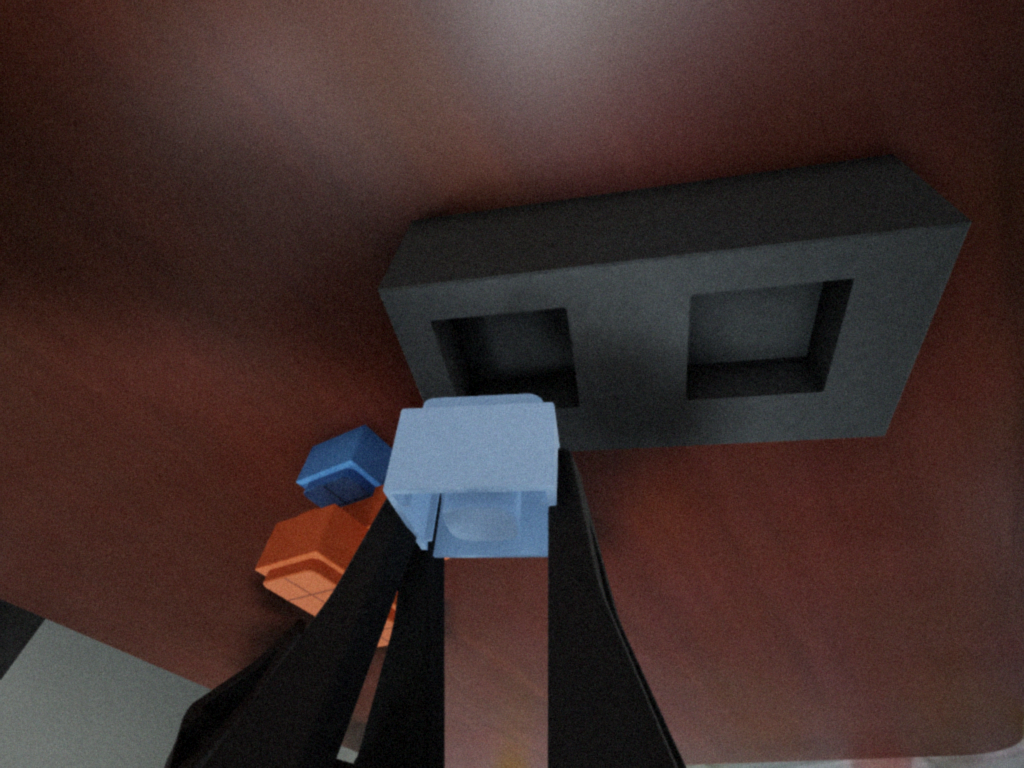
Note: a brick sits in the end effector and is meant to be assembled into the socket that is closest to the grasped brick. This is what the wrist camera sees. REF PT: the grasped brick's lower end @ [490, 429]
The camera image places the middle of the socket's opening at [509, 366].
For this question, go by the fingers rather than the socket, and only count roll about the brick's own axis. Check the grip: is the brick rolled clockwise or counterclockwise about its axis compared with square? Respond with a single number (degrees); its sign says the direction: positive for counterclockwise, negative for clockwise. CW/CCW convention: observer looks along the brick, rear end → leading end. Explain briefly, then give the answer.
Across its leading end, its midline runs from [435, 432] to [547, 427]
Square in the fingers, that would run from [437, 435] to [546, 423]
So it's rolled about 7° clockwise
=> -7
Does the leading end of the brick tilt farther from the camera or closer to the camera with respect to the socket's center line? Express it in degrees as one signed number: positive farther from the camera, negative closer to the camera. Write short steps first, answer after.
If it were straight, the brick would be seen about 48° from end-on
It's seen about 55° from end-on
Its rear end leans 55 - 48 = 7° farther from the camera, so its leading end points closer to the camera
=> -7
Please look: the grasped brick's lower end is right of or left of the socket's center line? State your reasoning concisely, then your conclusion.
Leading end at [490, 429], socket at [509, 366]
Gap along the axis ≈ 23.9 mm
Pushed straight in, it lands at [501, 363]
Its miss has a component of 8.0 px left
Scale that way ≈ 3.78 px/mm
Offset = 8.0 / 3.78 = 2.1 mm
=> left
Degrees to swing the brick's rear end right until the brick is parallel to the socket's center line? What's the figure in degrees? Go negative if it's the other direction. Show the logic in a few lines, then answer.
Leading end at [490, 429]
20 mm back along its center line: [483, 508]
If it were straight, that would be at [478, 502]
The difference has a component of 5.2 px right
At about 4.86 px/mm, that's 5.2 / 4.86 = 1.1 mm
Its rear end leans asin(1.1 / 20) = 3° that way, so its leading end points left
=> -3
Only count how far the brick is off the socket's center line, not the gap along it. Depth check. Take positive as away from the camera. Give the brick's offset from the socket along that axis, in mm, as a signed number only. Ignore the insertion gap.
-0.8
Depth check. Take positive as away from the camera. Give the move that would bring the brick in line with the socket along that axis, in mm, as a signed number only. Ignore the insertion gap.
+0.8
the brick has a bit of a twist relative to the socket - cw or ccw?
cw
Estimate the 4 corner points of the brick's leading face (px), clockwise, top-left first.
[420, 396], [542, 390], [552, 458], [448, 462]
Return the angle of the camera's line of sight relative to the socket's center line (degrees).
41
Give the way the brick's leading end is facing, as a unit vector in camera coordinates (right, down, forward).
[0.05, -0.77, 0.64]
